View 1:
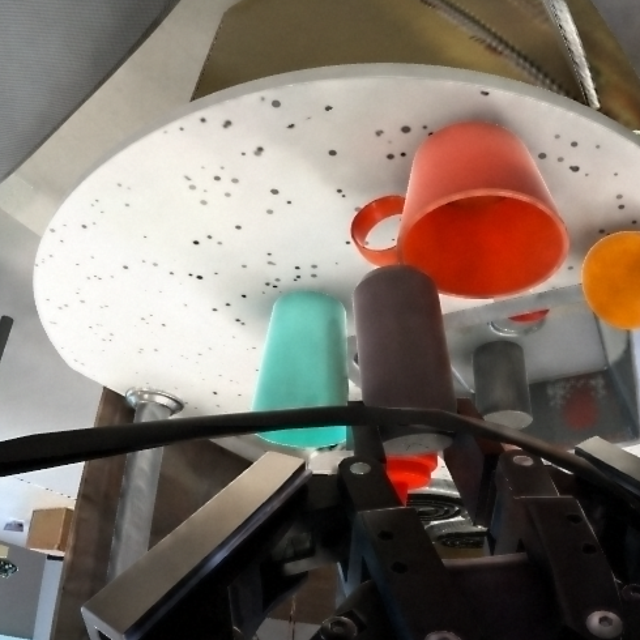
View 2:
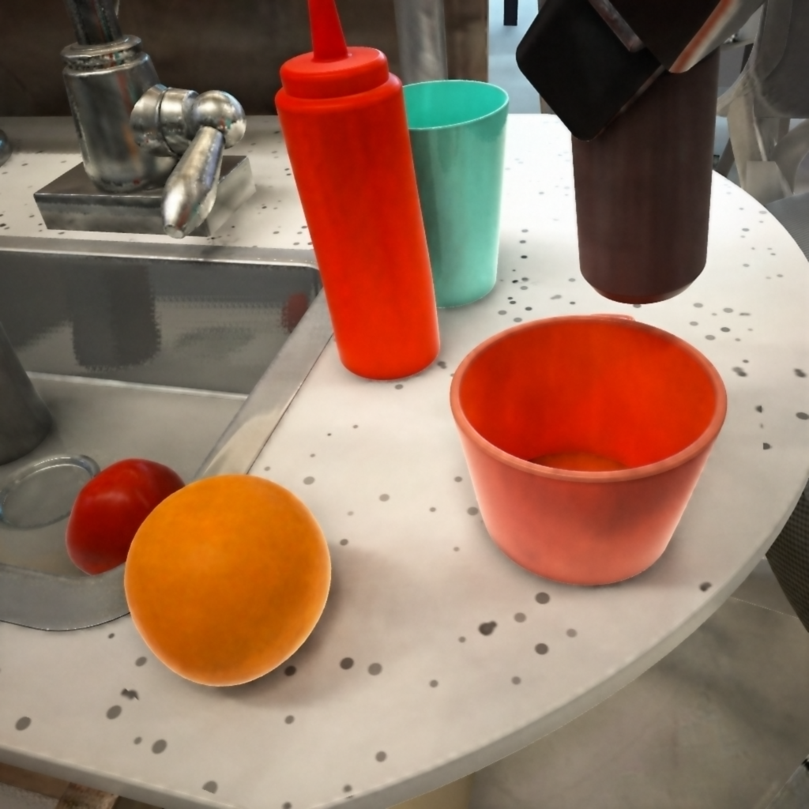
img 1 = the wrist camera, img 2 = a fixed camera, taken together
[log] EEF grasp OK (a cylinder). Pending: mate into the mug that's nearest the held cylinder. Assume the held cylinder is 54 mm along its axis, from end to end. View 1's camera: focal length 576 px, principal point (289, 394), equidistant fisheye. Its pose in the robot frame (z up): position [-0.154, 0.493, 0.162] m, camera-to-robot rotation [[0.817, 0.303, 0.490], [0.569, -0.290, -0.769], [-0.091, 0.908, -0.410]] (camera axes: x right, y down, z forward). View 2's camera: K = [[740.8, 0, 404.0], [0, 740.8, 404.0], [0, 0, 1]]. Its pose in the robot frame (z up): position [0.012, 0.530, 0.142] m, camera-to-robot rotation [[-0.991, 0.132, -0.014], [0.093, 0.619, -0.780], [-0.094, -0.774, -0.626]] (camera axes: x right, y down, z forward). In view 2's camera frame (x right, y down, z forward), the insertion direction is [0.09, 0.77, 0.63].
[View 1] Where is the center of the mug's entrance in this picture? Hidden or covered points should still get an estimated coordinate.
(483, 251)
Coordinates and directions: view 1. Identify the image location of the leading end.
(393, 284)
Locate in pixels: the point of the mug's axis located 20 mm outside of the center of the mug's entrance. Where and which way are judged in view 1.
(489, 301)
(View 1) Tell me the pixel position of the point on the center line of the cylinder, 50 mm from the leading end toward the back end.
(412, 432)
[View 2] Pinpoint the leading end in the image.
(641, 275)
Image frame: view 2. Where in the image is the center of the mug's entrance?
(582, 386)
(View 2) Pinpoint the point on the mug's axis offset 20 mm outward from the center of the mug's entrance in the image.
(588, 307)
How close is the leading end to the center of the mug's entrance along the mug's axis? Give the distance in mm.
11.9 mm
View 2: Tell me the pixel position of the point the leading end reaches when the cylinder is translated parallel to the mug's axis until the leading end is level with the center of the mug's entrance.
(636, 318)
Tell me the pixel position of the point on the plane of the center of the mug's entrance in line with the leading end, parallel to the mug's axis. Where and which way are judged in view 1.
(393, 255)
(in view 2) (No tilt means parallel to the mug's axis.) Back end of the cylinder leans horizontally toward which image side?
Left
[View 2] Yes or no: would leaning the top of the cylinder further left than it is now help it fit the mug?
no
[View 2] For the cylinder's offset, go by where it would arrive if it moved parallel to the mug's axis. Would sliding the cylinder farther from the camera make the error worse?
Yes
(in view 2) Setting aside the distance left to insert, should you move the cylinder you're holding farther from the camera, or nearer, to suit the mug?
Nearer
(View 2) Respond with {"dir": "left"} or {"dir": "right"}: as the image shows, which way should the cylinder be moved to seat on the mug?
{"dir": "left"}
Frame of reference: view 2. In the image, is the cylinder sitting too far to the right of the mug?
Yes
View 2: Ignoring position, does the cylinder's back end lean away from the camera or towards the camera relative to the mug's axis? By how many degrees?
Towards, 5.0°
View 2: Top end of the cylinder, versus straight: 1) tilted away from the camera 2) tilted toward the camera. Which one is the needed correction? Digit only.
1
